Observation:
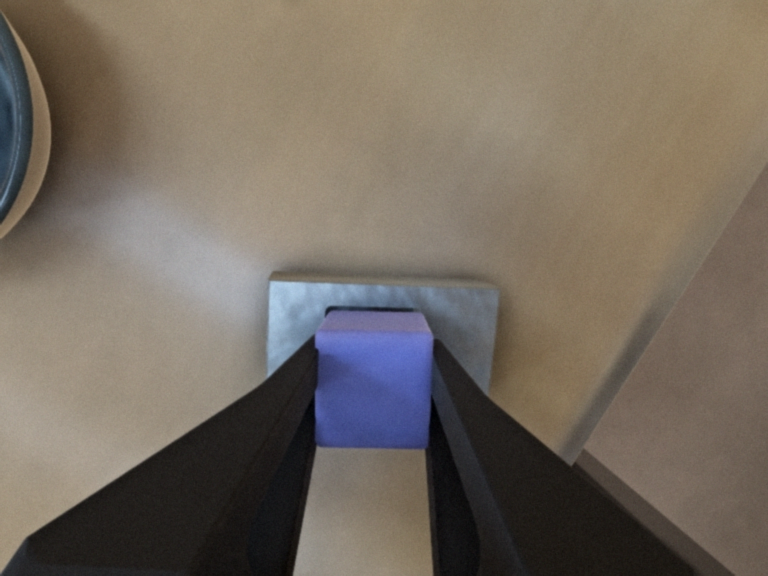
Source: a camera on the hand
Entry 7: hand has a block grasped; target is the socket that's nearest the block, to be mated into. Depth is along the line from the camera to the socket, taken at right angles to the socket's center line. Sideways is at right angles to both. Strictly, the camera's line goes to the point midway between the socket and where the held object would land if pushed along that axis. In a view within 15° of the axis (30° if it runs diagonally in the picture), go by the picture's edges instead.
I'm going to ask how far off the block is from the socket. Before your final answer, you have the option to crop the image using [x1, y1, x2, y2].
[260, 240, 480, 460]
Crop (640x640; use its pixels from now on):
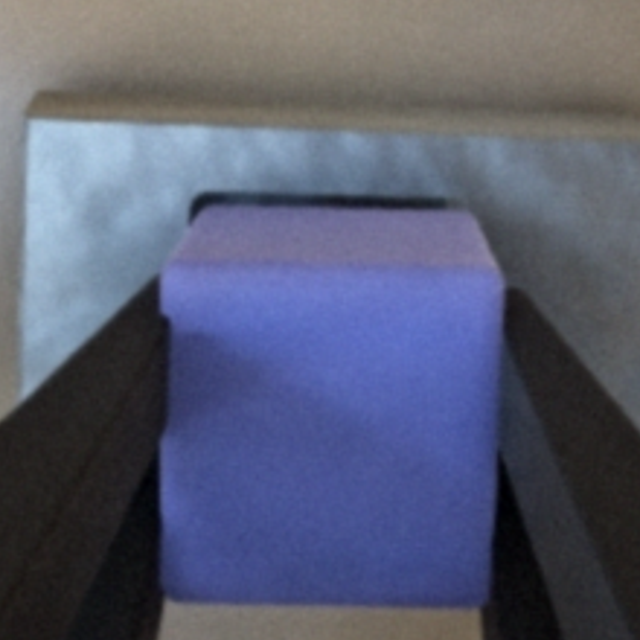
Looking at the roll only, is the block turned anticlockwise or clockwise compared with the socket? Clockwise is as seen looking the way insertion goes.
anticlockwise
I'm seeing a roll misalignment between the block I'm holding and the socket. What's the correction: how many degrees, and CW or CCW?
2° CW
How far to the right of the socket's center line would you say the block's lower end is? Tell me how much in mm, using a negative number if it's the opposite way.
+1
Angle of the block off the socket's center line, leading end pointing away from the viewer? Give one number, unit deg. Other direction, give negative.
+5
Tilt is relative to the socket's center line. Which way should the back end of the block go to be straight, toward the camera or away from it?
Away from the camera, by 5°.
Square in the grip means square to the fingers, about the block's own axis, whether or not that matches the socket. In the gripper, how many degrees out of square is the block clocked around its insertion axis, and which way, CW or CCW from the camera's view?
2° CCW
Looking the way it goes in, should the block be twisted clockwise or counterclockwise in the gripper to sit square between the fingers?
It should be twisted clockwise in the gripper.
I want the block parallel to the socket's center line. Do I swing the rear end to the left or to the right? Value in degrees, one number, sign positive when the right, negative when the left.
+8
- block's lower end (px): (334, 347)
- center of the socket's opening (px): (325, 340)
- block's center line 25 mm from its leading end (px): (329, 438)
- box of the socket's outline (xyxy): [177, 190, 473, 482]
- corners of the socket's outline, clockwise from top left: (190, 190), (473, 198), (450, 478), (177, 482)
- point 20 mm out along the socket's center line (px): (357, 411)
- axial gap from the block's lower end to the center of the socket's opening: 3 mm
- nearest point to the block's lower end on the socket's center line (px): (330, 350)
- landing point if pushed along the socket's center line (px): (330, 337)
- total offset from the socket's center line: 1 mm
